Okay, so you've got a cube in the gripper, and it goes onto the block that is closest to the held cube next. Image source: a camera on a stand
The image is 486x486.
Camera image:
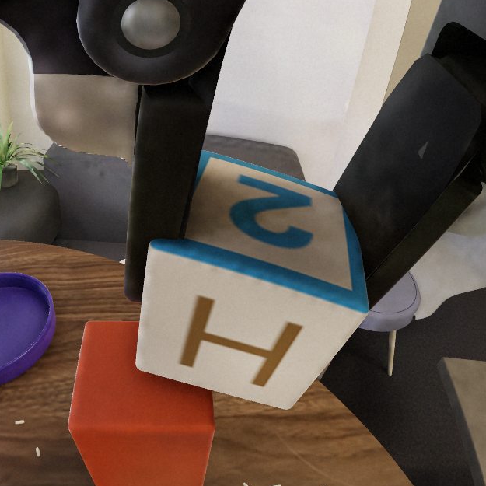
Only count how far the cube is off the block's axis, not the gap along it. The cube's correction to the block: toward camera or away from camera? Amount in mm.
Toward camera, 5 mm.
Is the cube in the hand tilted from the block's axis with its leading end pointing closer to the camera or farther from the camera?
Farther
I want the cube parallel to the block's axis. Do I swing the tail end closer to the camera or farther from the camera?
Farther
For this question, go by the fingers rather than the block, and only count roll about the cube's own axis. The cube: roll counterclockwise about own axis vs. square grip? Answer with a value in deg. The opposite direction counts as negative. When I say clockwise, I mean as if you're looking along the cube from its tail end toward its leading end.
-13
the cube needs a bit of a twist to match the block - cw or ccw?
ccw
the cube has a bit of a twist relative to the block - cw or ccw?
cw
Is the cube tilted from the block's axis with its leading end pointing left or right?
Left
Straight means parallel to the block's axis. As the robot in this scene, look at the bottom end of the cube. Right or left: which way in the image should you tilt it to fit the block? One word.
right
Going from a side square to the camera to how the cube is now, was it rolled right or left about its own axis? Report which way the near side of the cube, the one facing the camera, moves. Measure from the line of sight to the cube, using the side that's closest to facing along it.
Right
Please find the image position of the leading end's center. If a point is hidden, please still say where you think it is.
(226, 330)
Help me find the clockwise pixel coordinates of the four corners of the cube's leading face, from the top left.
(173, 263), (297, 300), (289, 413), (133, 371)
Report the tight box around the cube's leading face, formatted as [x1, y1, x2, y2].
[133, 263, 297, 413]
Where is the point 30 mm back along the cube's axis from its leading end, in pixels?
(272, 214)
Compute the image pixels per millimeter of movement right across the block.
4.6
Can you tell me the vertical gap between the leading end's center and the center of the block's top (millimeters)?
8 mm
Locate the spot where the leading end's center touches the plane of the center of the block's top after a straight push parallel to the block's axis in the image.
(221, 355)
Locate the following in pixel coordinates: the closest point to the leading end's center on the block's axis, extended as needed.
(140, 344)
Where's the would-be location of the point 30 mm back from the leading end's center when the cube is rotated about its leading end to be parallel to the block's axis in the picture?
(249, 202)
